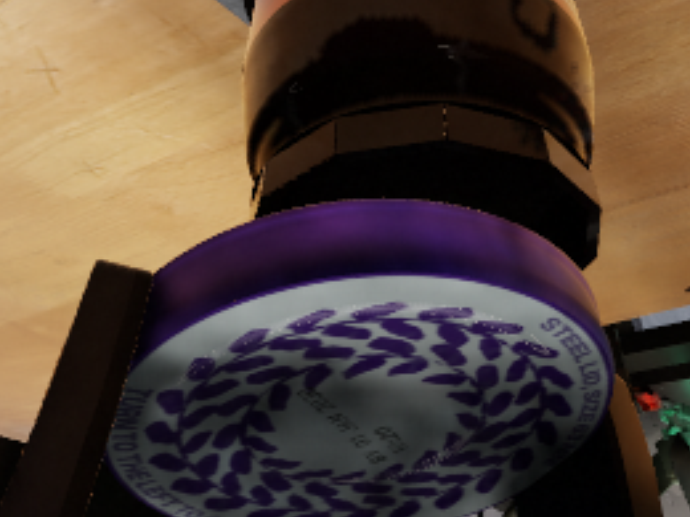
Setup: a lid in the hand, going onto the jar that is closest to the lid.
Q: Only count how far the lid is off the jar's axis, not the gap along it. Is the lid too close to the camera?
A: Yes.
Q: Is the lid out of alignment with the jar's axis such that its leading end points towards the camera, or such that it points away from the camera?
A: Away
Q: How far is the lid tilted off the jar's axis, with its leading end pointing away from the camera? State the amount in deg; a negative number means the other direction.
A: 11.1
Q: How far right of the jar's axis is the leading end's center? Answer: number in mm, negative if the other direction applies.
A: -9.8
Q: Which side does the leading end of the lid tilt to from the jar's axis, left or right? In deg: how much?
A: Left, 5.9°
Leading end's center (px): (361, 371)
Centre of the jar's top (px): (423, 254)
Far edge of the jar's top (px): (419, 329)
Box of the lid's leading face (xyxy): [105, 195, 596, 484]
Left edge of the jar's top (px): (246, 257)
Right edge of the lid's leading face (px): (593, 345)
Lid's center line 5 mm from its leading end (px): (364, 405)
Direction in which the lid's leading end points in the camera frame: [-0.12, -0.60, 0.79]
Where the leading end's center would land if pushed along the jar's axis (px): (364, 234)
